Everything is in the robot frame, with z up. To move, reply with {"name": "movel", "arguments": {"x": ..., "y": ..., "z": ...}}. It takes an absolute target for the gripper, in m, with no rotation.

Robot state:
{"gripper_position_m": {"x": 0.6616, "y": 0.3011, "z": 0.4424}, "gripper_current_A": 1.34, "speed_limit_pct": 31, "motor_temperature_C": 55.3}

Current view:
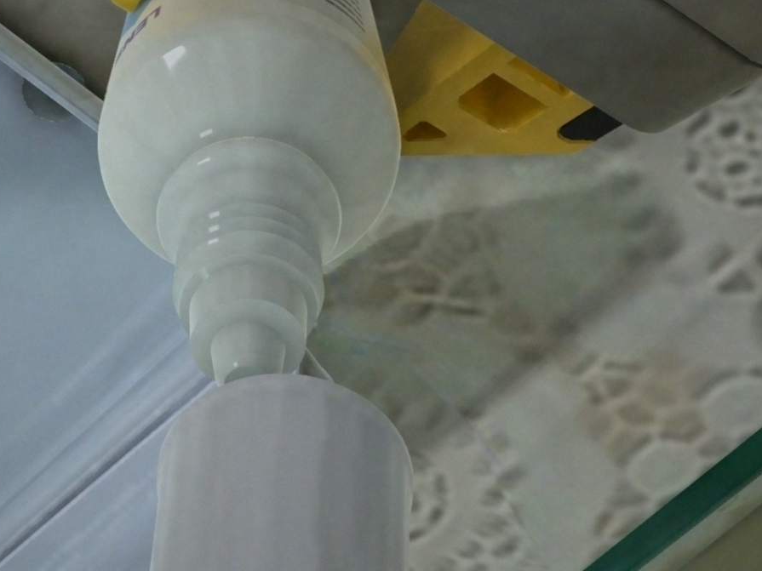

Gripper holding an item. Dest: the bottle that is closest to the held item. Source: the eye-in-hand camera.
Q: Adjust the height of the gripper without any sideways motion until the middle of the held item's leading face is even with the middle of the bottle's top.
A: {"name": "movel", "arguments": {"x": 0.6616, "y": 0.3011, "z": 0.4310}}
